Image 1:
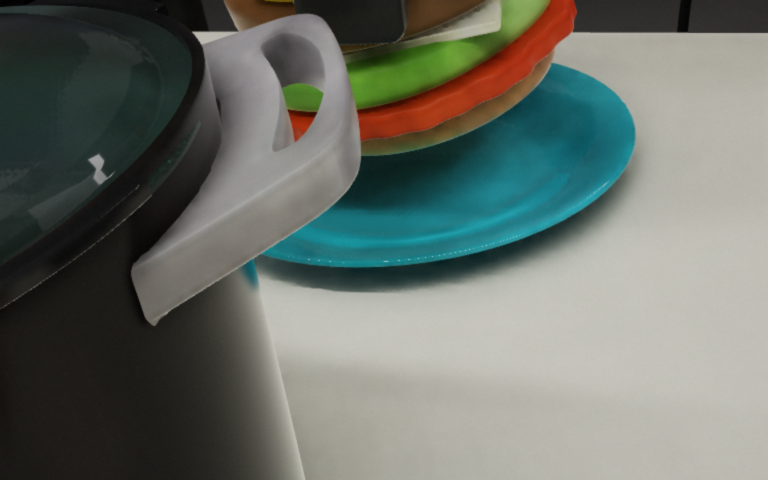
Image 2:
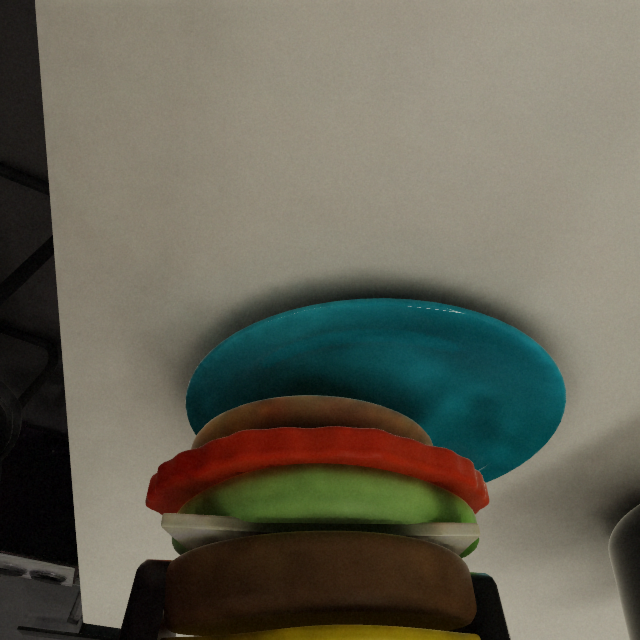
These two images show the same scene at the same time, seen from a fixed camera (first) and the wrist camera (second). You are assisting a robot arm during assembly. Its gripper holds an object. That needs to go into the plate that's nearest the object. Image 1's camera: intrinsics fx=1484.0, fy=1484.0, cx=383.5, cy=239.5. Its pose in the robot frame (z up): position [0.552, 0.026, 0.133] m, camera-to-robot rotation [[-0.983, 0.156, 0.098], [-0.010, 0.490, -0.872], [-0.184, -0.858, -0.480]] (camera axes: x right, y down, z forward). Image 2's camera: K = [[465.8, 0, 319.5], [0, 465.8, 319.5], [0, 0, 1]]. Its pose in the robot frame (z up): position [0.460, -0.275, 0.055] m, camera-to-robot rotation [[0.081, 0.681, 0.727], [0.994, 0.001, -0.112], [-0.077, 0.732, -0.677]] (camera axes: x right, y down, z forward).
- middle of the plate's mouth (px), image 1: [415, 151]
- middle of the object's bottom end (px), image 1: [426, 88]
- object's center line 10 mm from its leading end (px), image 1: [414, 51]
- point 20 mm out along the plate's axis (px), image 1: [399, 70]
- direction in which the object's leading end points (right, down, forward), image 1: [0.30, 0.80, 0.53]
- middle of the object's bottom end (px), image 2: [312, 444]
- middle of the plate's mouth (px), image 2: [373, 426]
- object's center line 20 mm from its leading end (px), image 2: [312, 525]
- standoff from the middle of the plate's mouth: 8.0 mm
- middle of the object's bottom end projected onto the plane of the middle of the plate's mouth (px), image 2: [315, 417]
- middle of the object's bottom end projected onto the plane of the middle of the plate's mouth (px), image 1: [432, 119]
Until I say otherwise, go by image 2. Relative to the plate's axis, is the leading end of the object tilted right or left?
left
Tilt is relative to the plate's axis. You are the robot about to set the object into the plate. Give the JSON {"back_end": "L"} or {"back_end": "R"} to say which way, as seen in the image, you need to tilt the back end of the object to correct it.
{"back_end": "L"}
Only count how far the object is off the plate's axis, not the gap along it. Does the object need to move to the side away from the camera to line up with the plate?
Yes
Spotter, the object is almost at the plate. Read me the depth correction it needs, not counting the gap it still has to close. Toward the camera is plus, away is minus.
-3.0 mm
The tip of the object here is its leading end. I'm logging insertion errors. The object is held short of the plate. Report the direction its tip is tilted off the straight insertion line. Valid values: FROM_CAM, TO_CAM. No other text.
TO_CAM
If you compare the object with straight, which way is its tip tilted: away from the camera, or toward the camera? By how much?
Toward the camera, 6 degrees
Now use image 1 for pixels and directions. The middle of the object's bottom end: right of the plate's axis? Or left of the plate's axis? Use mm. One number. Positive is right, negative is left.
5.1
